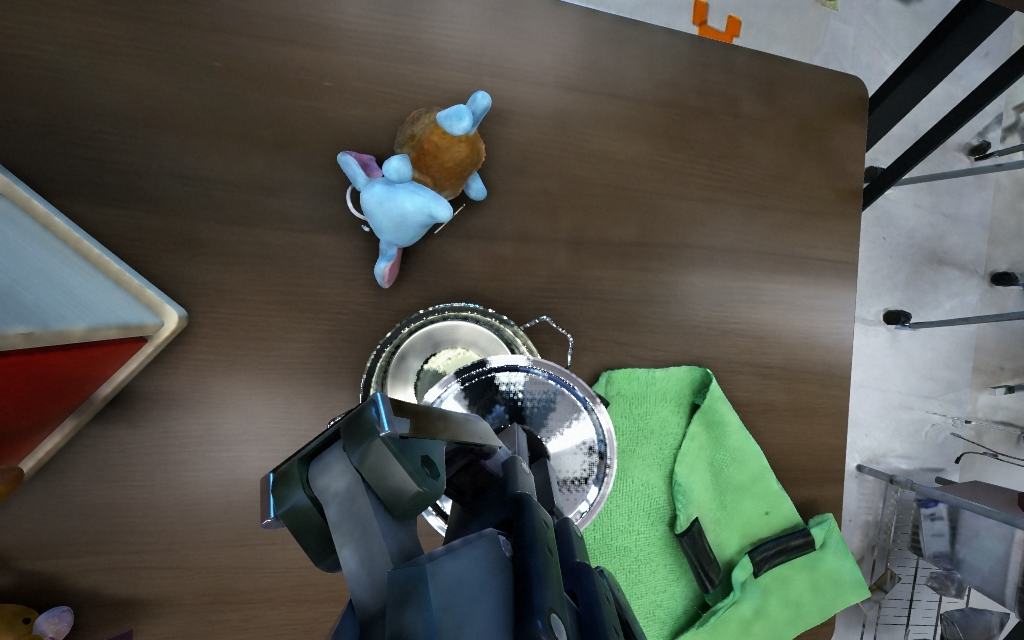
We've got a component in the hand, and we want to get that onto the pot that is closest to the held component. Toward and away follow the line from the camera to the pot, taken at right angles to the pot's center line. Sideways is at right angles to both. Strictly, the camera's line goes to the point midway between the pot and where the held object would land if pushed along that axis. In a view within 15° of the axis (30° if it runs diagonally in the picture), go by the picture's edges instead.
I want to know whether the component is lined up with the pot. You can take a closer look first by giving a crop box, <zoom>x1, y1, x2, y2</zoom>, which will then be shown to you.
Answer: <zoom>330, 240, 720, 630</zoom>
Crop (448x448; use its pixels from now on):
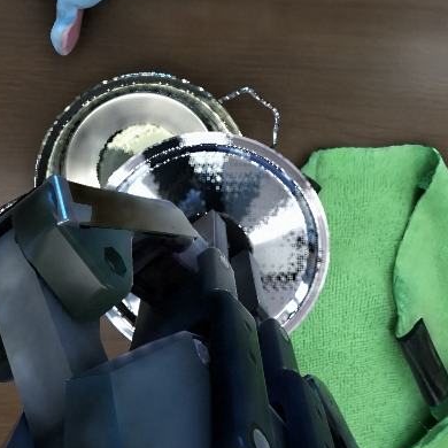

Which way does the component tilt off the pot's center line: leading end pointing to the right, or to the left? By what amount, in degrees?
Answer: right, 13°

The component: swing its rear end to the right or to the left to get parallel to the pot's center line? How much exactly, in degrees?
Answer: right, 13°

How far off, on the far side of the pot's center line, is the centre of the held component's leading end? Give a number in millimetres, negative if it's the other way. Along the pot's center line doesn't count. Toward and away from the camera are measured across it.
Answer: 30

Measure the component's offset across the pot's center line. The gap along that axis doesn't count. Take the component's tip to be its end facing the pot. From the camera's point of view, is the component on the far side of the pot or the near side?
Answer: The far side
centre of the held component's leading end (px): (208, 249)
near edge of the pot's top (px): (98, 82)
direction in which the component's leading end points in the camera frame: [-0.02, -0.12, 0.99]
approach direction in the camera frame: [-0.22, -0.01, 0.98]

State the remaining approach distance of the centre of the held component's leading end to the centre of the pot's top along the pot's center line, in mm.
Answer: Hard to tell when looking along the axis: about 21 to 43 mm. A look from the side would settle it.
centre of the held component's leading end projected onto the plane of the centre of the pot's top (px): (193, 225)
